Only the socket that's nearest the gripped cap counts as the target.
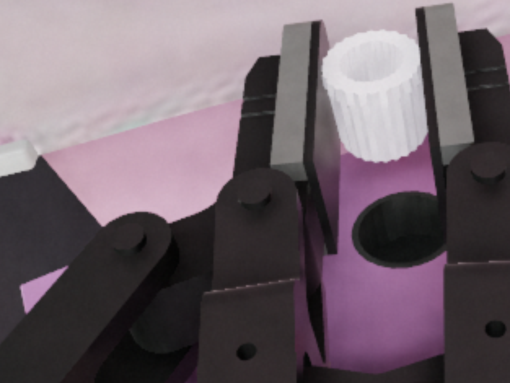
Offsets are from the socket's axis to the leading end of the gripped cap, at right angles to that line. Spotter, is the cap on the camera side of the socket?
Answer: No

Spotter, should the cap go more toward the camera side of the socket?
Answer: Yes

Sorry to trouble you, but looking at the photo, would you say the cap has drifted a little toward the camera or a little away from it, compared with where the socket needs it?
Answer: away

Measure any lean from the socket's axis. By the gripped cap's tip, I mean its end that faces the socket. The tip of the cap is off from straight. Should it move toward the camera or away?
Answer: toward

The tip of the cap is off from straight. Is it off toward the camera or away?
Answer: away

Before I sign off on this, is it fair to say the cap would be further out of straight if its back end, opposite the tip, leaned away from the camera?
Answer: No
